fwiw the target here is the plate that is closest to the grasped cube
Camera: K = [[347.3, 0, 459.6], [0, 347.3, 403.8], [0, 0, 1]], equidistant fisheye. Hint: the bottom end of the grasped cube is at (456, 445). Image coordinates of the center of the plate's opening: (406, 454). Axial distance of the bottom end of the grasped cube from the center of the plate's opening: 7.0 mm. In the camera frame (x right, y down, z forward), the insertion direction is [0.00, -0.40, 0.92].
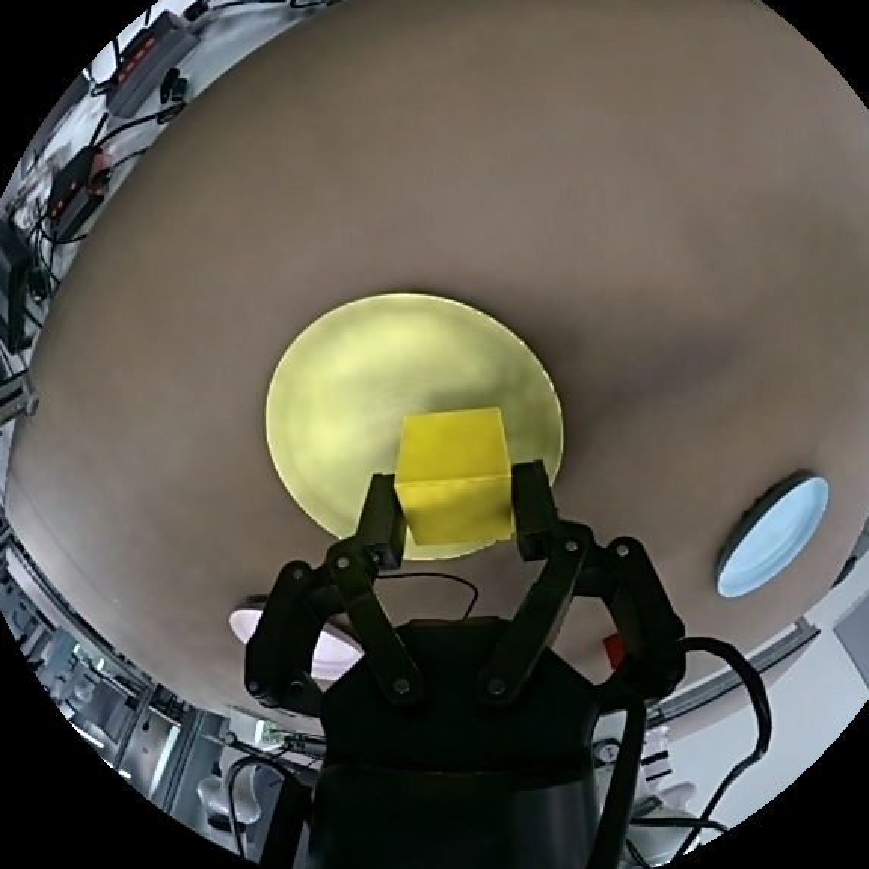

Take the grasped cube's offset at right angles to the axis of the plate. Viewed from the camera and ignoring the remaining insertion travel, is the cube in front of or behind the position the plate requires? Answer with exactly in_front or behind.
in_front
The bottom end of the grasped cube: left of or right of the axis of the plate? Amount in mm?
27.5 mm right
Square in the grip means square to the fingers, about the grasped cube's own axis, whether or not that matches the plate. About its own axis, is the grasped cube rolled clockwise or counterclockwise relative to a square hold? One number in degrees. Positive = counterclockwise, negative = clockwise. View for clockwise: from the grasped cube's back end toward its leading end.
-1
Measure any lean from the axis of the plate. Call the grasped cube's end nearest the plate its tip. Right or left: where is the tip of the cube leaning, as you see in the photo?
left
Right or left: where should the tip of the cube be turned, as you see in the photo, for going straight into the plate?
right
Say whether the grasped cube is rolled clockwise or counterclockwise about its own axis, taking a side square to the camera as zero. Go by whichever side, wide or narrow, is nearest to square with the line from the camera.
Counterclockwise
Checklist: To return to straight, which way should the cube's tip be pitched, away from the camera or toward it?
The tip should be pitched 12° away from the camera.
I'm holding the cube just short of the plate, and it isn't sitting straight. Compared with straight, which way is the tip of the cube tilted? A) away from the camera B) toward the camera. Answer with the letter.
B
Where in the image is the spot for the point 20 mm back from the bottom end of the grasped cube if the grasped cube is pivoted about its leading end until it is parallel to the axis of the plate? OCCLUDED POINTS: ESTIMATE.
(456, 465)
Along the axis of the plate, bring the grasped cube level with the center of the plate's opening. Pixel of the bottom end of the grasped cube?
(456, 439)
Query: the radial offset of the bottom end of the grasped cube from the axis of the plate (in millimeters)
31.3
